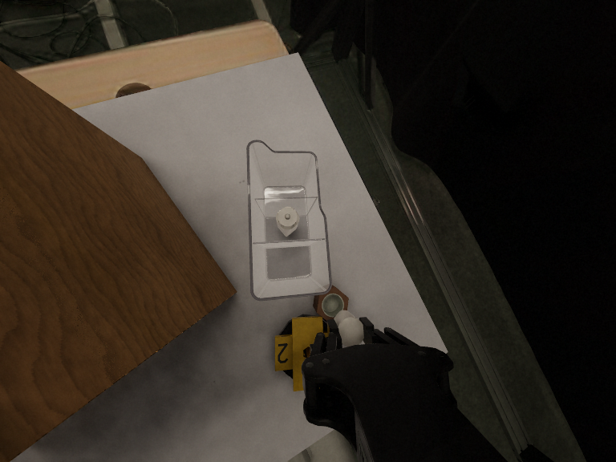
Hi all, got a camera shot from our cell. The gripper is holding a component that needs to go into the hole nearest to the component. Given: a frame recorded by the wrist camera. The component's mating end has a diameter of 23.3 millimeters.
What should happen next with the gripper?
Tilt the component's back end 5° to the right, pivoting on its leading end. Shift the component 7.5 mm to the left and 12.6 mm toward the top of the picture. Then push it straight in.
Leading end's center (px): [344, 321]
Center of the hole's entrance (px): [332, 305]
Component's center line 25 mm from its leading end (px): [350, 331]
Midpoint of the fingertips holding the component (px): [347, 327]
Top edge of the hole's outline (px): [332, 294]
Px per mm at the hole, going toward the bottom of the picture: 0.9
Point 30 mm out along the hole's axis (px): [340, 313]
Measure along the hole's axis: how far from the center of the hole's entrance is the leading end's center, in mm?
Can't tell exactly from this far: probably 0 to 21 mm. A closer look would settle it.
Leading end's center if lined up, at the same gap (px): [337, 309]
